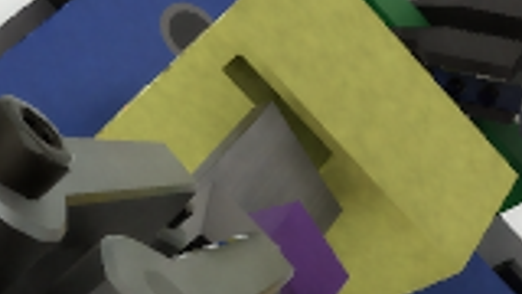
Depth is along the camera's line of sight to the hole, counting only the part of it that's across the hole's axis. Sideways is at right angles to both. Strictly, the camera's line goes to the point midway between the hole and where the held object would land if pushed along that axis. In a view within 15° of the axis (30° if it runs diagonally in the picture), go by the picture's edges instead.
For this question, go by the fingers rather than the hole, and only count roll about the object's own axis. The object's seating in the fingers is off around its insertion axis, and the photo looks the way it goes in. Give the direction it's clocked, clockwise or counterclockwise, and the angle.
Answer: clockwise, 13°
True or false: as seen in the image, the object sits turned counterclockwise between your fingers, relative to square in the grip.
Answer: False
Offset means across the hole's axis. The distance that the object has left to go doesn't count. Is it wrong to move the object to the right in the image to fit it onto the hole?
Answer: Yes
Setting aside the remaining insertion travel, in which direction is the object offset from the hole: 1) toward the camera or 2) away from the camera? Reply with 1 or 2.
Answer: 2
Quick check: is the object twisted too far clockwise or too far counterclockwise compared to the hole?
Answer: clockwise
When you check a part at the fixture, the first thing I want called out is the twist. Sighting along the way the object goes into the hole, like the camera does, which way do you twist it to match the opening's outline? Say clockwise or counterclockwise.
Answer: counterclockwise
